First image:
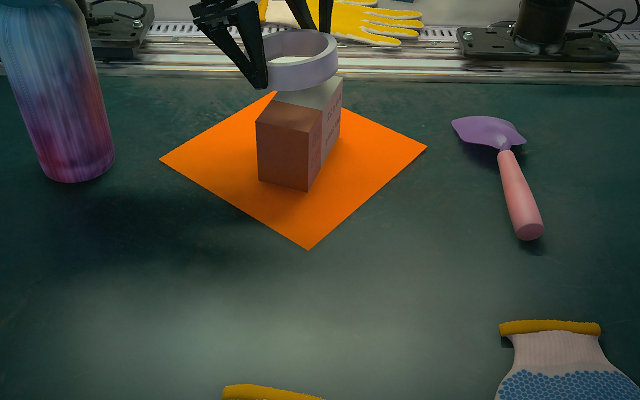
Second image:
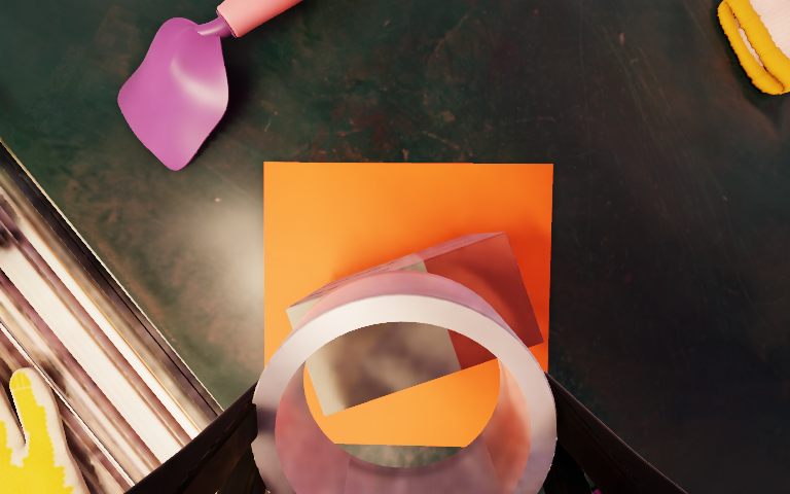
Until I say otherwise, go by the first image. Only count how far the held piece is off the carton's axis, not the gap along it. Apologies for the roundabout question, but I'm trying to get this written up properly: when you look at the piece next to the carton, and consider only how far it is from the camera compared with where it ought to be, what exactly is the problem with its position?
It's too far from the camera
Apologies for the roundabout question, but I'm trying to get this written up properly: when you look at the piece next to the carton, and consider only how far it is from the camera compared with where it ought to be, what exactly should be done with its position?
Move it closer to the camera
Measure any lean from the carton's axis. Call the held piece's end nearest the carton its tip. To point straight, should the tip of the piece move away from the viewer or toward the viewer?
away
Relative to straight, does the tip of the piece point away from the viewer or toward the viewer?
toward
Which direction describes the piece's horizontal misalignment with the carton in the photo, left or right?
Left
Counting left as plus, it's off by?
7.9 mm
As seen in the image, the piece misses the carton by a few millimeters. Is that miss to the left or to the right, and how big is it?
To the left, 7.9 mm
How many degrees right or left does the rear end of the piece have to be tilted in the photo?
7° right.
